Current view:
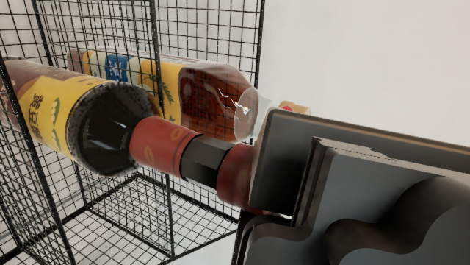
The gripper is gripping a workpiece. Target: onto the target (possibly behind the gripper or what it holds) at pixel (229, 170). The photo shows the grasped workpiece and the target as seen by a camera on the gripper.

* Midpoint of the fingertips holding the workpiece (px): (260, 172)
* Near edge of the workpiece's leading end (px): (218, 166)
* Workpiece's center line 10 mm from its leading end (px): (248, 177)
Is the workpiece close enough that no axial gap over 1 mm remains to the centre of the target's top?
Yes
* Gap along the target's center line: 0 mm
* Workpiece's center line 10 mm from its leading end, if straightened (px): (248, 177)
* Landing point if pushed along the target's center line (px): (230, 170)
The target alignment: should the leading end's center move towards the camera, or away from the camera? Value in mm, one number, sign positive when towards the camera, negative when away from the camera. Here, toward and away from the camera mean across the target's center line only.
2
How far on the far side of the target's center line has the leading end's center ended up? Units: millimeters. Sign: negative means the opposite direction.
2
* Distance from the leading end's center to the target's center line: 2 mm
